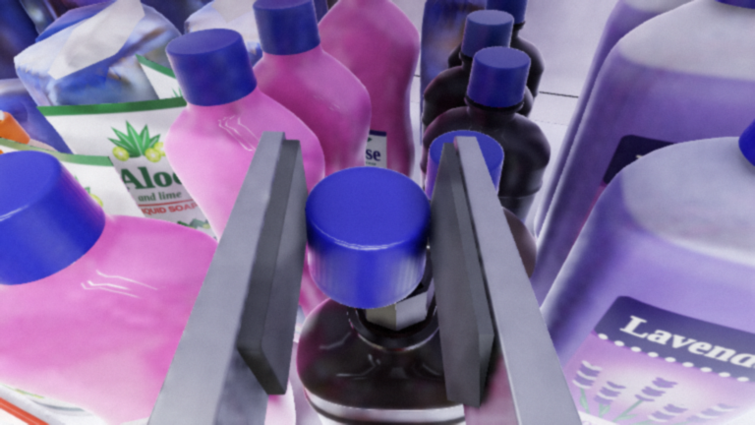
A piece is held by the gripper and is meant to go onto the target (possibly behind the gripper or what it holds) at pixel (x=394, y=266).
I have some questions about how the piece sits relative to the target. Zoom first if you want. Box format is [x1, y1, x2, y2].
[300, 170, 550, 420]
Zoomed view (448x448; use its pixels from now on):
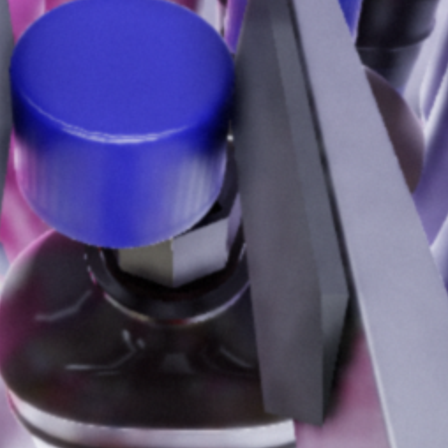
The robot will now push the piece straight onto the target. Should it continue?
Not yet. Tilt the piece's rear end 5° left, pivoting on its lower end. Move the piece 7.1 mm right and 5.3 mm to the far side. Then guide it straight on.
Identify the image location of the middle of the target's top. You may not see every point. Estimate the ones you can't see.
[170, 172]
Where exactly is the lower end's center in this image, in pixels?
[120, 159]
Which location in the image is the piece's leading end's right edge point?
[223, 159]
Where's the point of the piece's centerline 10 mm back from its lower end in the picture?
[121, 108]
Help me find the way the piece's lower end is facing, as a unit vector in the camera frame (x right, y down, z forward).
[-0.04, 0.73, 0.68]
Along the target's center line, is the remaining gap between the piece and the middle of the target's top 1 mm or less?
no
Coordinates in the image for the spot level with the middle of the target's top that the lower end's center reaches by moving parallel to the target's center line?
[124, 203]
